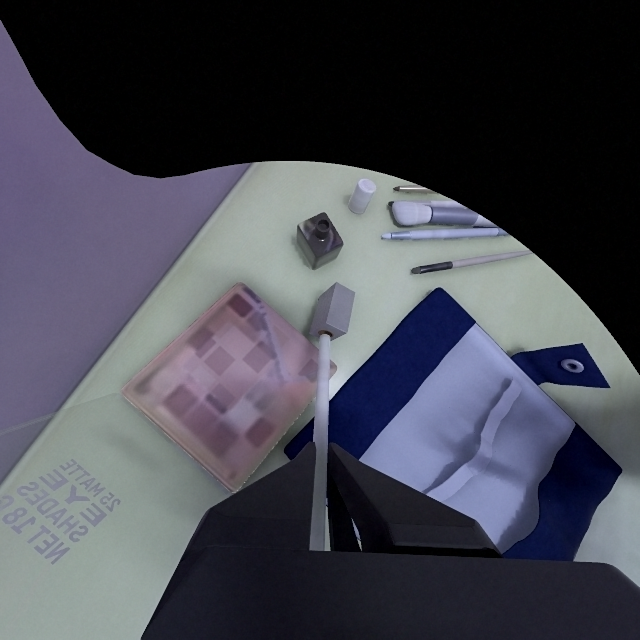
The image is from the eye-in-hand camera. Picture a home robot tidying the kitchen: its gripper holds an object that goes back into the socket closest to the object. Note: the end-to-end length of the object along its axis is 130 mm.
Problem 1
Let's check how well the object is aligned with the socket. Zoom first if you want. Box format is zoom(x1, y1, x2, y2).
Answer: zoom(270, 290, 370, 390)
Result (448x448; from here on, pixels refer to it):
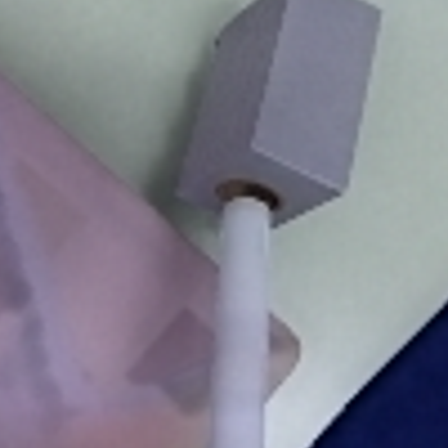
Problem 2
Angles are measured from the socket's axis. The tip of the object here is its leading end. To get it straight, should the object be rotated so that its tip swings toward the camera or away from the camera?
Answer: Toward the camera
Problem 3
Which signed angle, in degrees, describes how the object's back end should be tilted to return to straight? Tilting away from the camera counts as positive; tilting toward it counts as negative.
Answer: +13°
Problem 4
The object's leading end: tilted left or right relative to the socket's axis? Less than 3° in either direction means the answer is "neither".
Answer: left
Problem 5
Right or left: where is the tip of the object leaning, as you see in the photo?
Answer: left
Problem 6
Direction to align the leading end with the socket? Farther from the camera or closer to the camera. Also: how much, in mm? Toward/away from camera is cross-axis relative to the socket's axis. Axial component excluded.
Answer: 3.6 mm farther
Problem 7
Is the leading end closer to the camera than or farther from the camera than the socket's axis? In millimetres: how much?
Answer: 3.6 mm closer
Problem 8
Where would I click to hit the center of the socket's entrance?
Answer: (250, 197)
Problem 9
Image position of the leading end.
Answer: (247, 206)
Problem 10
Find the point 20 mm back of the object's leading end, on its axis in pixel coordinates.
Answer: (241, 319)
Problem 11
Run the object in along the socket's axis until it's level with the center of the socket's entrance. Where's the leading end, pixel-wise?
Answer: (251, 187)
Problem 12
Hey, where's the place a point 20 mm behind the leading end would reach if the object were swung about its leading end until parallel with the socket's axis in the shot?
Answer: (216, 329)
